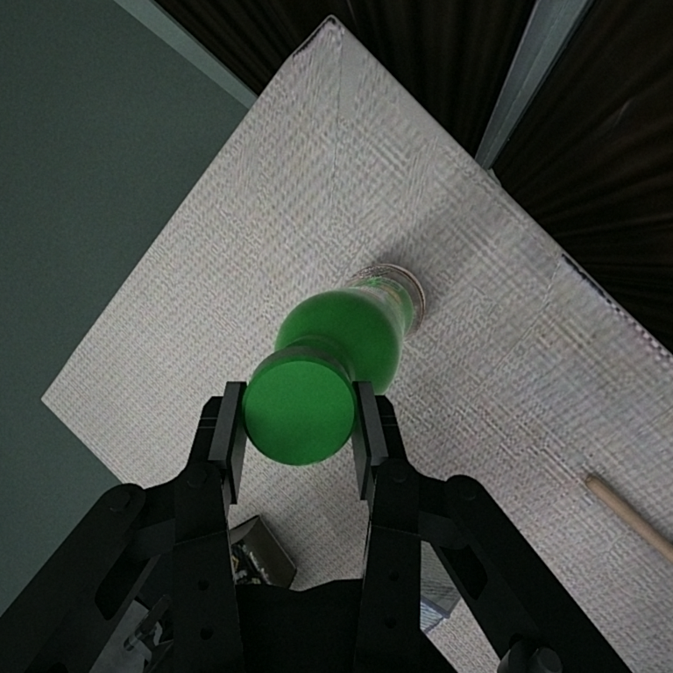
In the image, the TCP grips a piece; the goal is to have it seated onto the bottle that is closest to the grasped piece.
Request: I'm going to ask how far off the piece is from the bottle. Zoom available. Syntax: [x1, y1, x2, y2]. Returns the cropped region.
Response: [230, 270, 410, 450]
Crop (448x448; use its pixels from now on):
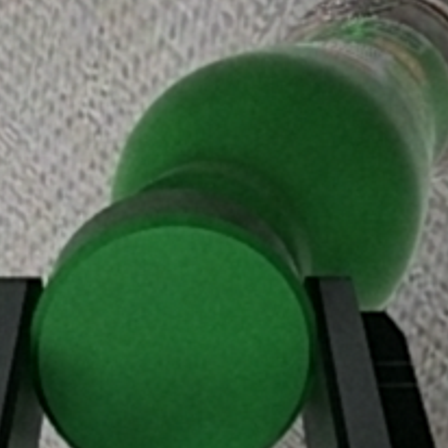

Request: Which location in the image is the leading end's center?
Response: (174, 315)

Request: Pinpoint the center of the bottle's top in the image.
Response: (193, 277)

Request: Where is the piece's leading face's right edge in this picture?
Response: (303, 311)

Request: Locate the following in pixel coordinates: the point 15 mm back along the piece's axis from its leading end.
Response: (175, 350)

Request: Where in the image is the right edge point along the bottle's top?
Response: (294, 284)

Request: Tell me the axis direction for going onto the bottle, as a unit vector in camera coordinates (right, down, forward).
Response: [0.22, -0.19, 0.96]

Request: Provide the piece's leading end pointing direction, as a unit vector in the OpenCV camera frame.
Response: [-0.09, -0.19, 0.98]

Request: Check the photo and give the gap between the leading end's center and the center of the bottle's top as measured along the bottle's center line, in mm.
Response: 10.1 mm

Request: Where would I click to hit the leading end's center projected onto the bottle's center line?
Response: (174, 296)

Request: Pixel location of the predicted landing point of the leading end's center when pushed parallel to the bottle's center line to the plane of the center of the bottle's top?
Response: (193, 294)

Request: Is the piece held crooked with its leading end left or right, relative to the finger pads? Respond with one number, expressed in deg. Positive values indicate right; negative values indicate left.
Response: 0

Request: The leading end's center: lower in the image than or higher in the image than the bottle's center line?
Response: Lower

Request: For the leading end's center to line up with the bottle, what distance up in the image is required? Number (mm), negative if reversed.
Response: 3.0

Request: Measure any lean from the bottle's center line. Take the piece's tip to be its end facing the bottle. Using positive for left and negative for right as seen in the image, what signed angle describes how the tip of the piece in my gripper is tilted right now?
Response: 18°

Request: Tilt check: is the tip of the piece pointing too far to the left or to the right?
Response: left
